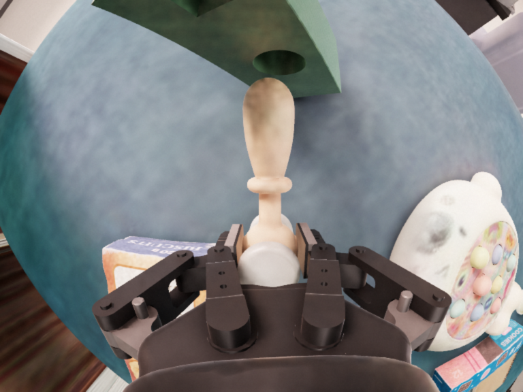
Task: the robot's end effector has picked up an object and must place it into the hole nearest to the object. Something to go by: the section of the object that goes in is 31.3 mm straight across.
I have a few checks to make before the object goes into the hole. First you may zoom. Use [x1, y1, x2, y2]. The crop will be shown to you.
[190, 0, 460, 270]
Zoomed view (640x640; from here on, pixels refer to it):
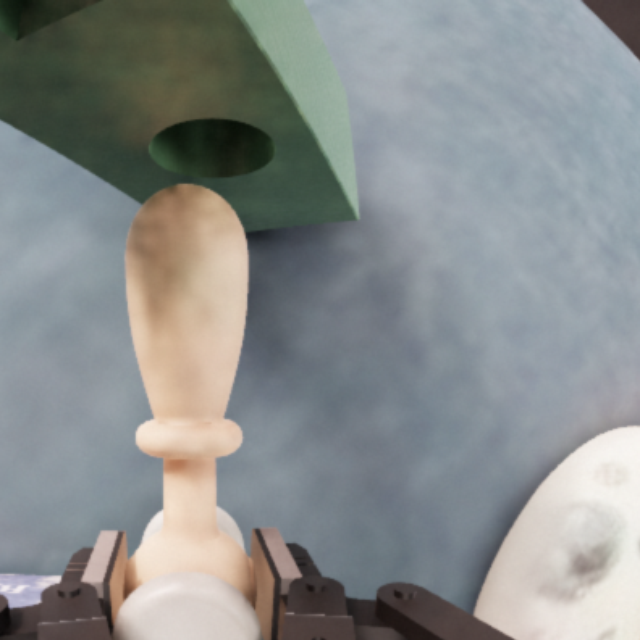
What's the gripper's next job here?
Tilt the object's back end 8° nearer to the camera, pivoting on its leading end. Shift the object 7 mm to the right and 3 mm nearer to the camera. Then push it straight in.
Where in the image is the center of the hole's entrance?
(212, 151)
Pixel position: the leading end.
(185, 186)
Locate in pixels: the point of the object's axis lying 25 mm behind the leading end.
(186, 277)
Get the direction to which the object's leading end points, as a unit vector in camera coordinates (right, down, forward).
[-0.01, -0.98, -0.19]
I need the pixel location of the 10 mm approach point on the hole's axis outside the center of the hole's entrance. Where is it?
(212, 183)
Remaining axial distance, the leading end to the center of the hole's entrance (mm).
9 mm
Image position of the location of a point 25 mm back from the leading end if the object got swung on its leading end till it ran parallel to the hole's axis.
(184, 274)
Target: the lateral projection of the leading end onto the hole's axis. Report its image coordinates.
(212, 181)
